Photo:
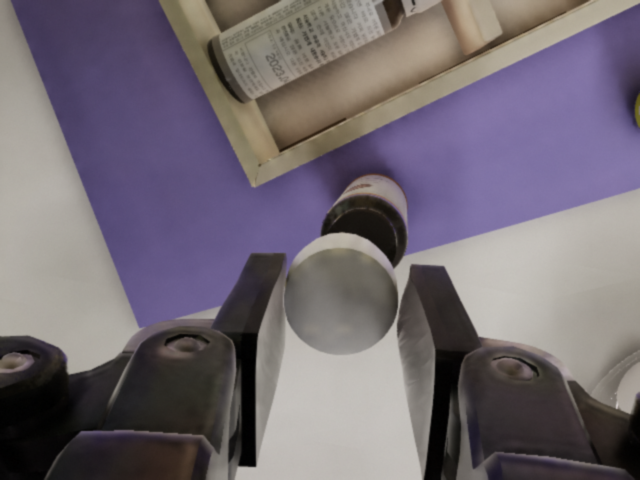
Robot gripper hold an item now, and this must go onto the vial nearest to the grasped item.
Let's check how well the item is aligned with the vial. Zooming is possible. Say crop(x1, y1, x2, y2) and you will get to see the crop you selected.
crop(270, 190, 440, 360)
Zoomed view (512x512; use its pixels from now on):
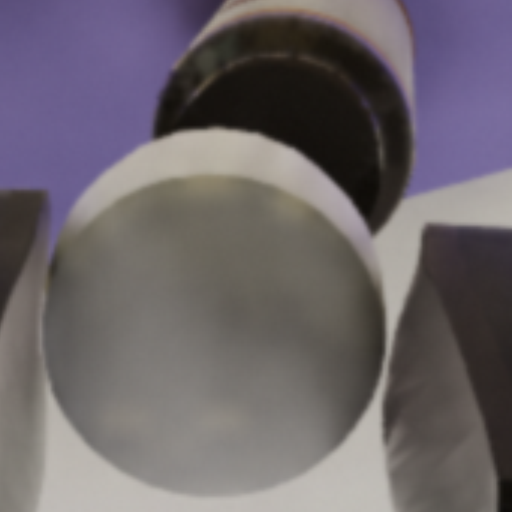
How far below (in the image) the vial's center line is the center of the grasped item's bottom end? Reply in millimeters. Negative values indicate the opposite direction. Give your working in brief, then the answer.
Leading end at (215, 273), vial at (273, 169)
Gap along the axis ≈ 28.4 mm
Pushed straight on, it lands at (250, 177)
Its miss has a component of 8.6 px toward the bottom of the picture
Scale that way ≈ 11.44 px/mm
Offset = 8.6 / 11.44 = 0.8 mm
Final answer: +0.8
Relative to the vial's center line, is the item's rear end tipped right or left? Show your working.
Leading end at (215, 273)
10 mm back along its center line: (212, 321)
If it were straight, that would be at (198, 319)
The difference has a component of 13.6 px right
At about 15.82 px/mm, that's 13.6 / 15.82 = 0.9 mm
Its rear end leans asin(0.9 / 10) = 5° that way, so its leading end points left
Final answer: right
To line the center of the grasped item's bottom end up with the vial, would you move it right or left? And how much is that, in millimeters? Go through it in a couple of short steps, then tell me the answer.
Leading end at (215, 273), vial at (273, 169)
Gap along the axis ≈ 28.4 mm
Pushed straight on, it lands at (250, 177)
Its miss has a component of 22.0 px left
Scale that way ≈ 11.75 px/mm
Offset = 22.0 / 11.75 = 1.9 mm
Final answer: 1.9 mm right
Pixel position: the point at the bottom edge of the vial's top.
(271, 273)
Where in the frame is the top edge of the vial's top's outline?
(274, 63)
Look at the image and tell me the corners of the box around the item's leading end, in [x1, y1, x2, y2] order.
[65, 127, 367, 414]
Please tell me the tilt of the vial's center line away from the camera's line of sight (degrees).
14
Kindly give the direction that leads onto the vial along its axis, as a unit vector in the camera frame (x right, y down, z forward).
[0.14, -0.22, 0.97]
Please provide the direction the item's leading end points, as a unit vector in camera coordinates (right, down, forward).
[0.06, -0.23, 0.97]
